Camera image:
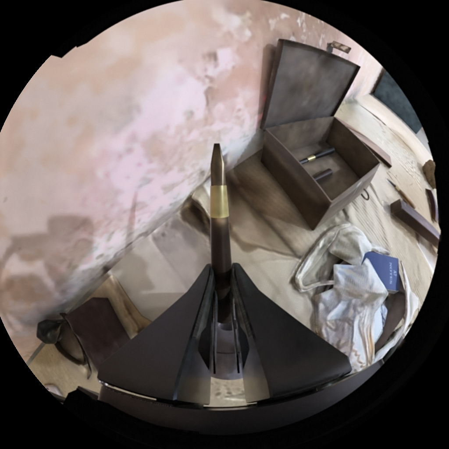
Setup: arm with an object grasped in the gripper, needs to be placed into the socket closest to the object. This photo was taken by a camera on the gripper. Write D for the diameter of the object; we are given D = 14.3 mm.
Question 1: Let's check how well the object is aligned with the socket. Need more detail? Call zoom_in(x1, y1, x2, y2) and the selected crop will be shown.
zoom_in(150, 240, 270, 360)
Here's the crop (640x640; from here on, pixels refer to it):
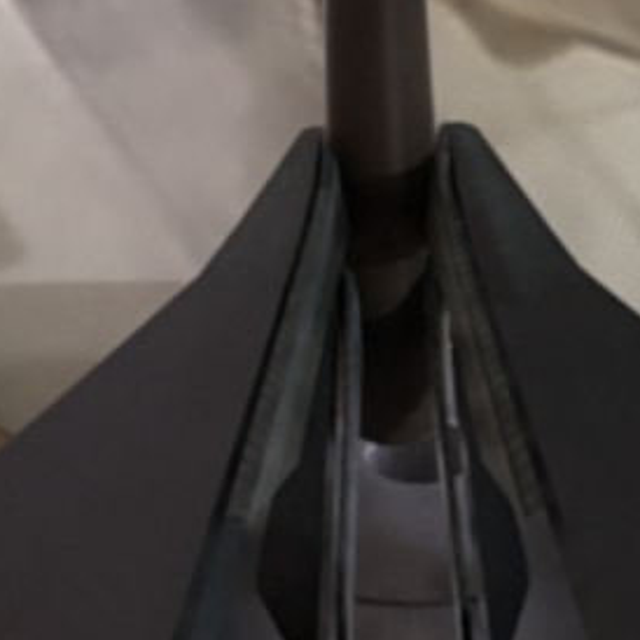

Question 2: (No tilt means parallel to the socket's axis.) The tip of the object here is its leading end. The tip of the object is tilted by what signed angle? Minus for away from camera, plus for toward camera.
-12°

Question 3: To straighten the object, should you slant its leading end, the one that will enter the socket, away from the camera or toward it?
toward

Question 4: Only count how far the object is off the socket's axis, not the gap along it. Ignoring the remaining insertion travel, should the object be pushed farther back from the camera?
Yes.

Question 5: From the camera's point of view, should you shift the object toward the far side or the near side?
The far side
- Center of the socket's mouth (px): (421, 450)
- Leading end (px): (394, 413)
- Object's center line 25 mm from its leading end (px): (386, 267)
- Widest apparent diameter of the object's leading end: 110 px
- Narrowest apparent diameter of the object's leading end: 76 px
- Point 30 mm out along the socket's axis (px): (415, 259)
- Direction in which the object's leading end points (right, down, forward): [0.03, 0.96, 0.26]
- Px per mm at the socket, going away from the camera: 4.2
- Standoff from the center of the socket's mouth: 8.3 mm
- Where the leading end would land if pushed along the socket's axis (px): (396, 461)
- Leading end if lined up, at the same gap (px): (419, 403)
